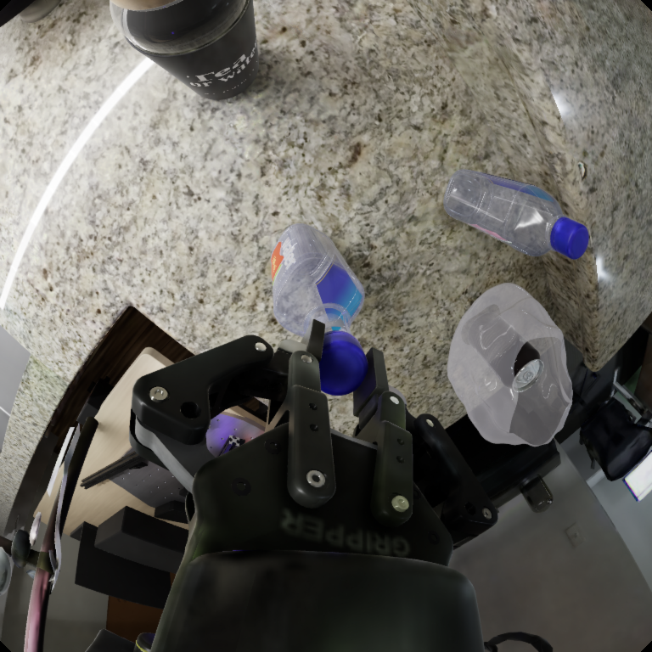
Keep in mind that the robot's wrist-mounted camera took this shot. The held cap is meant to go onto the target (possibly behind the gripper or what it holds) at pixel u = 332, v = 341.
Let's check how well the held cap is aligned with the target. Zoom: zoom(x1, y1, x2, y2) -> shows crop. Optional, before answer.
zoom(280, 310, 390, 420)
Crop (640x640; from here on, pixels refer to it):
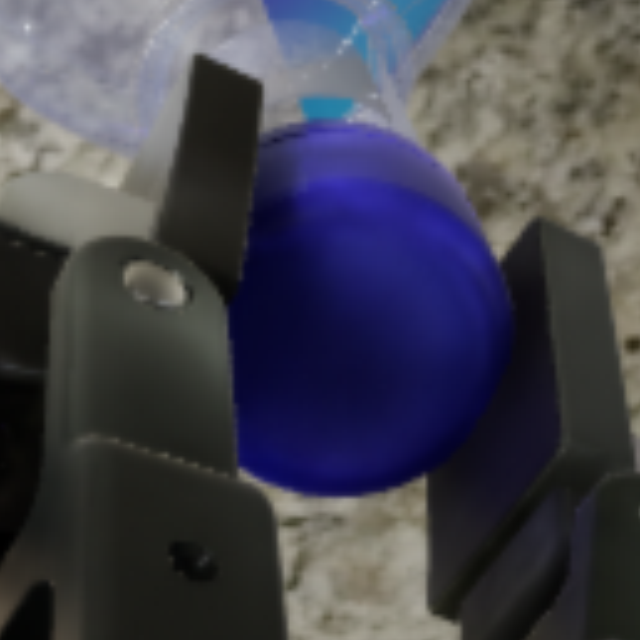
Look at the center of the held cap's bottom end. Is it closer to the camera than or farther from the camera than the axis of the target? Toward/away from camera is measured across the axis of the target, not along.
Closer
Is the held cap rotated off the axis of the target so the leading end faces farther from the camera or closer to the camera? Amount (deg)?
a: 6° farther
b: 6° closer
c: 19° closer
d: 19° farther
d
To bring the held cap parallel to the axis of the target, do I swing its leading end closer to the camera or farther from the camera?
Closer
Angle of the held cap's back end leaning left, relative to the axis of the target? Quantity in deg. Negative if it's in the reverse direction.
1
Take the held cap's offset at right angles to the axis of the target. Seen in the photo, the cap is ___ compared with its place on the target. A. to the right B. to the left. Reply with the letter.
B
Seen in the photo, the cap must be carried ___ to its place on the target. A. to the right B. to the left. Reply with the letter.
A
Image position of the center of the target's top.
[307, 182]
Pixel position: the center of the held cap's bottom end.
[325, 271]
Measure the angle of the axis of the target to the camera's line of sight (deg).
36
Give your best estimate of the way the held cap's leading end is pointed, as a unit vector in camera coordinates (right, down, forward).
[-0.06, -0.24, 0.97]
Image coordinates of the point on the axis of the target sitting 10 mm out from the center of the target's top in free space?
[326, 237]
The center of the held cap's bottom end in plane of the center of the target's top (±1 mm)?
No
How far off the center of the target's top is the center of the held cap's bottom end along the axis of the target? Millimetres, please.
19.9 mm
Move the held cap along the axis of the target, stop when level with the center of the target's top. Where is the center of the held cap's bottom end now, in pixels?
[288, 158]
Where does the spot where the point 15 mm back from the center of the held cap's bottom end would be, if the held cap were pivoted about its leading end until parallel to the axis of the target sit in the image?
[357, 370]
